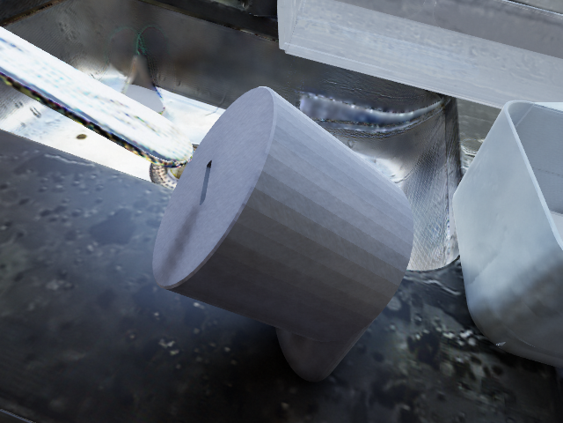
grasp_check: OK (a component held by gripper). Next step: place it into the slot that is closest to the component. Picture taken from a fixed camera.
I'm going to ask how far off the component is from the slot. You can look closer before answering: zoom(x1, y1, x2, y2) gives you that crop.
zoom(0, 40, 310, 350)
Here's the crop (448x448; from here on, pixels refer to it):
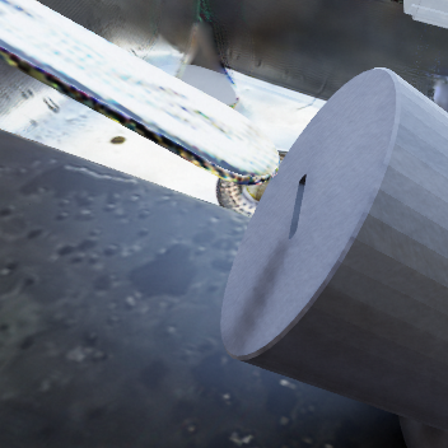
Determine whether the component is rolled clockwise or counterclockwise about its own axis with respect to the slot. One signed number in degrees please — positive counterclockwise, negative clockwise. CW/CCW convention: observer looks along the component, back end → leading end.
-1
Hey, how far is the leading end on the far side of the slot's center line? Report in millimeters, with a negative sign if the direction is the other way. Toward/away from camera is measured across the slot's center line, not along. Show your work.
Leading end at (278, 171), slot at (297, 205)
Gap along the axis ≈ 7.8 mm
Pushed straight in, it lands at (310, 188)
Its miss has a component of 3.2 px towards the camera
Scale that way ≈ 1.36 px/mm
Offset = 3.2 / 1.36 = 2.4 mm
Answer: -2.4
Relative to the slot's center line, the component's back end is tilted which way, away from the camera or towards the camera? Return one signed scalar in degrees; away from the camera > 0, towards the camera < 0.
5
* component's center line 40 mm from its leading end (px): (72, 57)
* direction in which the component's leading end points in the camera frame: [0.80, 0.44, 0.41]
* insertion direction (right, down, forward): [0.76, 0.42, 0.49]
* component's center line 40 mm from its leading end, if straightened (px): (69, 54)
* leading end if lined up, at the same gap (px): (265, 188)
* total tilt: 5°
